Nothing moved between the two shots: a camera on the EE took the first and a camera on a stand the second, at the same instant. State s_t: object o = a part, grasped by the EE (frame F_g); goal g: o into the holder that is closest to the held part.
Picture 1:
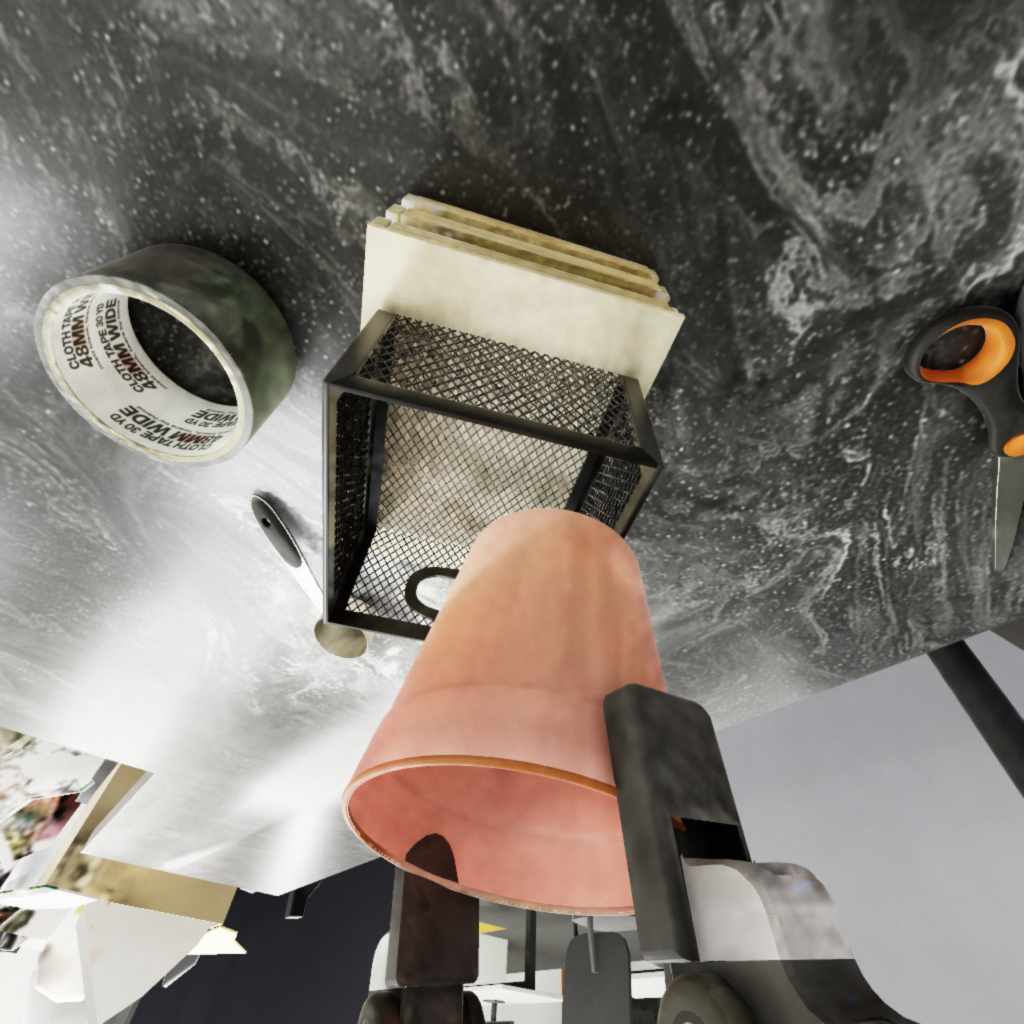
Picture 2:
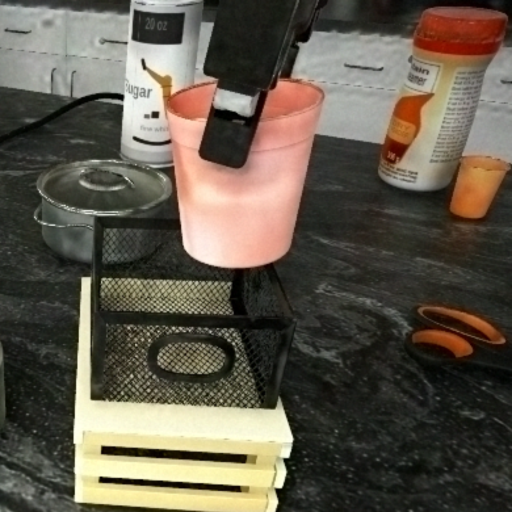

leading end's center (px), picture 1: [552, 571]
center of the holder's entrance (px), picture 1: [464, 557]
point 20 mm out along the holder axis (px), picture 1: [456, 603]
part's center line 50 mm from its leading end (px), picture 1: [534, 708]
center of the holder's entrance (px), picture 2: [182, 260]
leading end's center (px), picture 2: [235, 245]
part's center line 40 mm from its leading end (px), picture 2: [238, 178]
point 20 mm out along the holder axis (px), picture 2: [187, 228]
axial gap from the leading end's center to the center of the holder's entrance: 5.9 mm
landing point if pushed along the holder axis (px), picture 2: [234, 255]
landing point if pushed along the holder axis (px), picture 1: [552, 559]

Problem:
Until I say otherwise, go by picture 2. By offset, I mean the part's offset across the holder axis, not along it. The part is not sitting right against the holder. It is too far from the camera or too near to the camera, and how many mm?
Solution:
Too far from the camera, by 14.3 mm.

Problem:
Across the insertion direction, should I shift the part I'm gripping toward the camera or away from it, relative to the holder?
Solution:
I should shift it toward the camera.

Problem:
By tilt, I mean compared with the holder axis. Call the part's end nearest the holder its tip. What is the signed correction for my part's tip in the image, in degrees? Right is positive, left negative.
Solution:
-7°

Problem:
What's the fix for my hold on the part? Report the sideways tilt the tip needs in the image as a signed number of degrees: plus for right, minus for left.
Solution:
-7°

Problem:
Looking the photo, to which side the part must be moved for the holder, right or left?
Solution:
Left

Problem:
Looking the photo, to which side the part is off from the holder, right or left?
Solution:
Right

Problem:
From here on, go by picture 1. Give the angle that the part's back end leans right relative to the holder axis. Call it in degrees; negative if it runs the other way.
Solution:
-6

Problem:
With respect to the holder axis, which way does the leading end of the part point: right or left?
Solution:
right
